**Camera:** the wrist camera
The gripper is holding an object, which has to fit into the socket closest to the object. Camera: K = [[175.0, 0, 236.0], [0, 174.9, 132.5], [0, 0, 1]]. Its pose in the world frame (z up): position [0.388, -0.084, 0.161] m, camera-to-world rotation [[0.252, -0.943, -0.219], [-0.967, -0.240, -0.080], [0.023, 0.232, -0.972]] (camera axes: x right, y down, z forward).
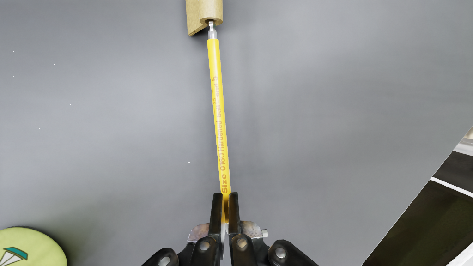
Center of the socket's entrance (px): (211,21)
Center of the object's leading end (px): (211,21)
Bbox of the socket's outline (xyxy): [204, 19, 217, 24]
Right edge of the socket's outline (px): (217,22)
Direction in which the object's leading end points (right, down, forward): [-0.07, -0.98, -0.16]
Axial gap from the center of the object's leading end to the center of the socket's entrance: 1.0 mm
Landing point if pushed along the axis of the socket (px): (211,20)
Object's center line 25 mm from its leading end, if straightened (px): (212,63)
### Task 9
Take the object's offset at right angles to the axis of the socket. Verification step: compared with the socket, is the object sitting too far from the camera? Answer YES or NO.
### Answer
NO
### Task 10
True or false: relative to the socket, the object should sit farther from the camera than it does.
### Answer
True
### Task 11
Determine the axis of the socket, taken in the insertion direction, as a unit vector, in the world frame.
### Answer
[0.97, 0.26, 0.00]
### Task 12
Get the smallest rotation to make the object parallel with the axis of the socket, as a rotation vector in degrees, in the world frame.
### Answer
[1, -4, -4]
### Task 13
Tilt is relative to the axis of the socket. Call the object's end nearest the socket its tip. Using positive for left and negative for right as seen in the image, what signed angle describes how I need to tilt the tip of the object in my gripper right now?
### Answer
-3°
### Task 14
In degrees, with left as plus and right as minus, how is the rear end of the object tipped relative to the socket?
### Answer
-3°
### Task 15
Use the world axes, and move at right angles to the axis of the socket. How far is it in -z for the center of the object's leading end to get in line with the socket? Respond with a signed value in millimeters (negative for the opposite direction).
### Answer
3.0
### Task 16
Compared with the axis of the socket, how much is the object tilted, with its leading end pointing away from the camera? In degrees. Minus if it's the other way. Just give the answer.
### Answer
5
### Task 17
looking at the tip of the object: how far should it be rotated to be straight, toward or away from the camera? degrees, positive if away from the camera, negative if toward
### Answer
-5°
